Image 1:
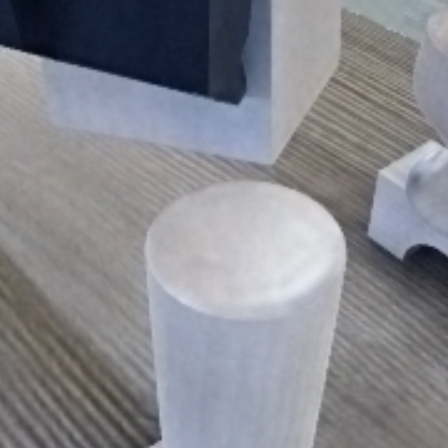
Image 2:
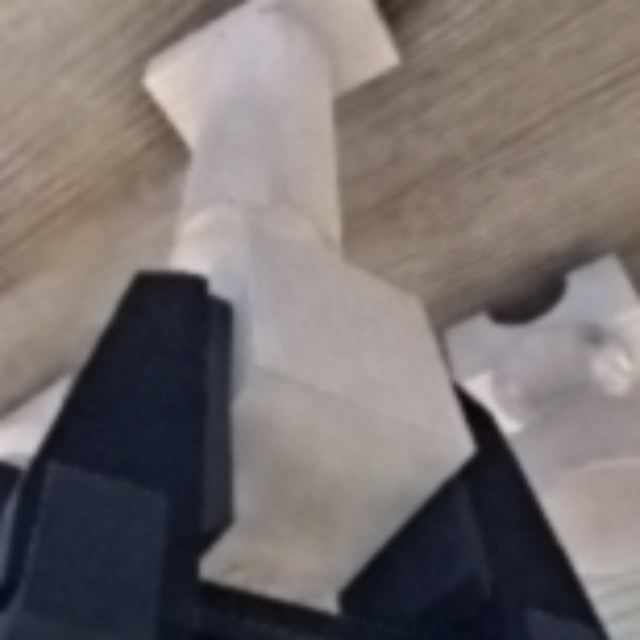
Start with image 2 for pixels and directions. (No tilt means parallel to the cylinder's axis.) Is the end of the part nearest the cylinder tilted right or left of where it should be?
left

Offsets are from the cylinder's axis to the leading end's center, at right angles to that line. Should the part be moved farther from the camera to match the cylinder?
Yes

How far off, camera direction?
6 mm too close to the camera.

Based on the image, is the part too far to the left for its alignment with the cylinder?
No

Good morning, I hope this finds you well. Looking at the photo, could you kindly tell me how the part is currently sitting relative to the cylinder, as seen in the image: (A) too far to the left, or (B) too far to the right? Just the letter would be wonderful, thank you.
B

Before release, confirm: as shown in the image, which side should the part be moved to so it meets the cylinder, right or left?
Left

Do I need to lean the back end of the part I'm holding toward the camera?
No.

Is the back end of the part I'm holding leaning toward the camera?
Yes.
